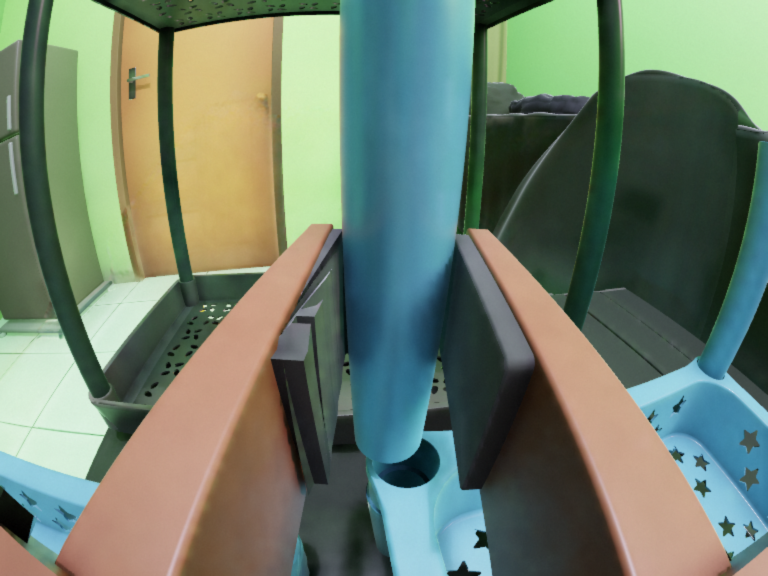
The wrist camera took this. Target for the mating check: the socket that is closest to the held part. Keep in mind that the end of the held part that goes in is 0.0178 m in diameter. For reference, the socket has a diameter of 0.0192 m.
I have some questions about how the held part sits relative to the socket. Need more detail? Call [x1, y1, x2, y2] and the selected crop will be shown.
[180, 256, 500, 576]
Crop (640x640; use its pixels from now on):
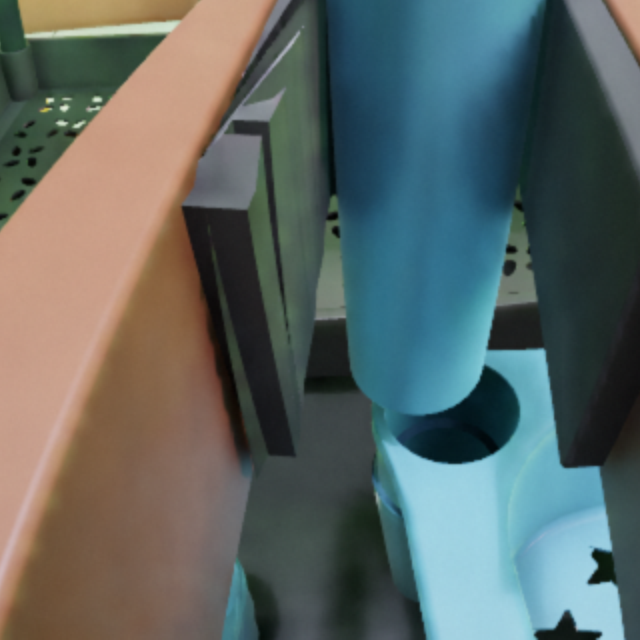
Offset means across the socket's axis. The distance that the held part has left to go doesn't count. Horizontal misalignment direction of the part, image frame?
left
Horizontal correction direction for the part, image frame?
right
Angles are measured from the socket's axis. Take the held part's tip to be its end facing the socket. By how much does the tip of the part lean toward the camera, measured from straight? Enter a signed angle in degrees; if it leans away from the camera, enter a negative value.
-2°
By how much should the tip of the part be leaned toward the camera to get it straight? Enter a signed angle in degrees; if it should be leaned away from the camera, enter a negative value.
2°
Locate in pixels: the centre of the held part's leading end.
(415, 365)
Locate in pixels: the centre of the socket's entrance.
(452, 406)
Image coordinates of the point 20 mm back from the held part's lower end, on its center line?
(421, 262)
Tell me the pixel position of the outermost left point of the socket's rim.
(384, 401)
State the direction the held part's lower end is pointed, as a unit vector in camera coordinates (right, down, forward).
[-0.03, 0.88, 0.47]
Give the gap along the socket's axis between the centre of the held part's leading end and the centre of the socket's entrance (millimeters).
9.7
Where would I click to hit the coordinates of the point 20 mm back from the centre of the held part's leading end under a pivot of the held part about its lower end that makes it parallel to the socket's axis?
(421, 257)
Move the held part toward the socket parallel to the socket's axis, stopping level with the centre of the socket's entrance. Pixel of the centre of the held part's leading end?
(413, 405)
